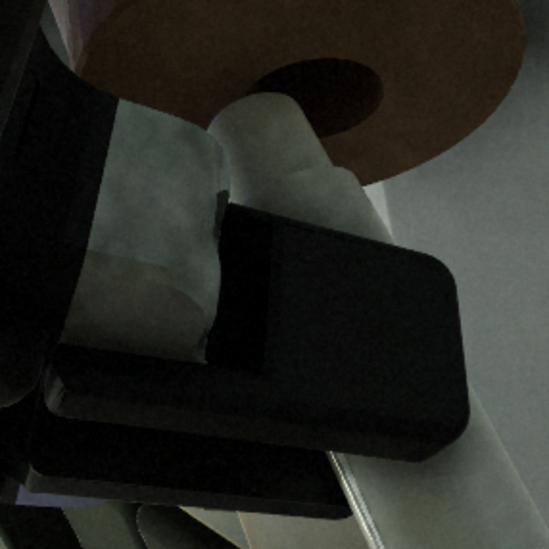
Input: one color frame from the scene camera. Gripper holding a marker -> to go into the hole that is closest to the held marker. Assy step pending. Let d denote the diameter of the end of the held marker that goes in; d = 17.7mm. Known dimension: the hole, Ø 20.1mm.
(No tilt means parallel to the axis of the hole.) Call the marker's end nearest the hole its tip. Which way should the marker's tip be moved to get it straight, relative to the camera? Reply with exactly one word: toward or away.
toward

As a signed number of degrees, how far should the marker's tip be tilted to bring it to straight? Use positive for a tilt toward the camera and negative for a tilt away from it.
+2°

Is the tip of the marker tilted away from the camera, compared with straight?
Yes

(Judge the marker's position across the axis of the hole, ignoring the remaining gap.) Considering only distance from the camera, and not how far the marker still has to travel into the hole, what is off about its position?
It is too close to the camera

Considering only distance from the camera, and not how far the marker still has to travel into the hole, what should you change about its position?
Move it farther from the camera

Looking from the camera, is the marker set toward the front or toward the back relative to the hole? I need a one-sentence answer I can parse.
It is set toward the front.

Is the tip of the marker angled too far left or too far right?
Too far left

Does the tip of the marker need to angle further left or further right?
Further right

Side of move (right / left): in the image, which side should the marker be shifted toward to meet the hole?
Right
